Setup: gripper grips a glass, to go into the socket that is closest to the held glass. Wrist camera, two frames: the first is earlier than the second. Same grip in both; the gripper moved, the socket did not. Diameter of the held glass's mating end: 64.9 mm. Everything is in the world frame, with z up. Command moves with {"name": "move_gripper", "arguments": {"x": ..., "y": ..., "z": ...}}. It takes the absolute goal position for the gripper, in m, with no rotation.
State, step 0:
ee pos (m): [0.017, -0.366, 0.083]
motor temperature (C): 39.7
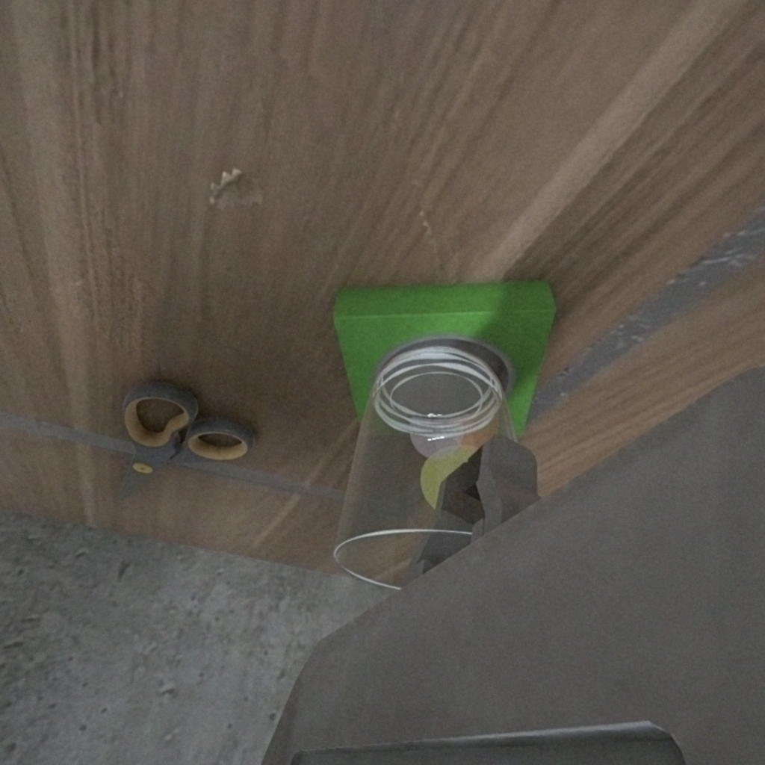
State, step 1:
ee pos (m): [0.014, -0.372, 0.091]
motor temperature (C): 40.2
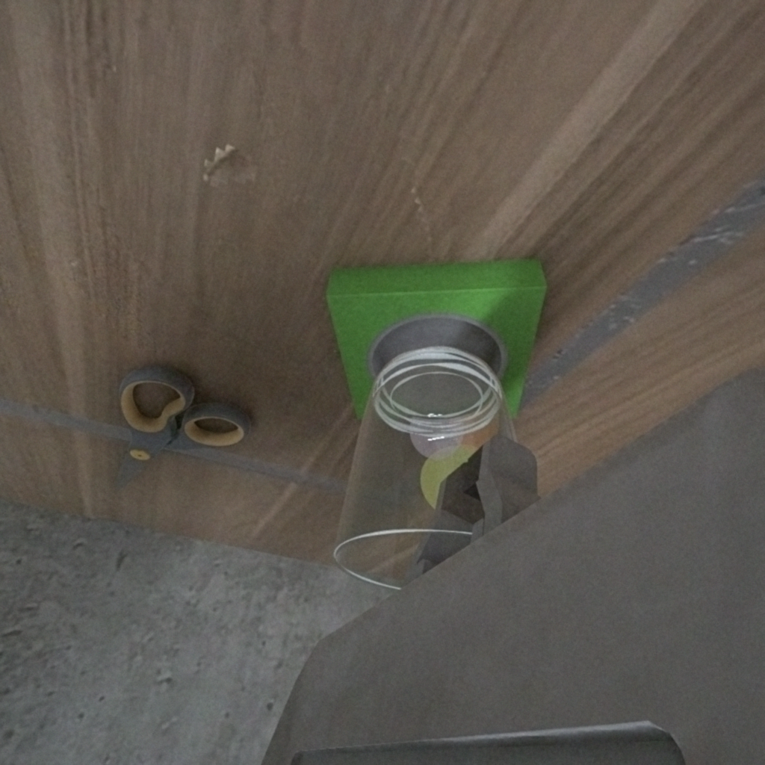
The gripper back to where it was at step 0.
{"name": "move_gripper", "arguments": {"x": 0.017, "y": -0.366, "z": 0.083}}

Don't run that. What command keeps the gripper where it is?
{"name": "move_gripper", "arguments": {"x": 0.014, "y": -0.372, "z": 0.091}}

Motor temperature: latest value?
40.2 C
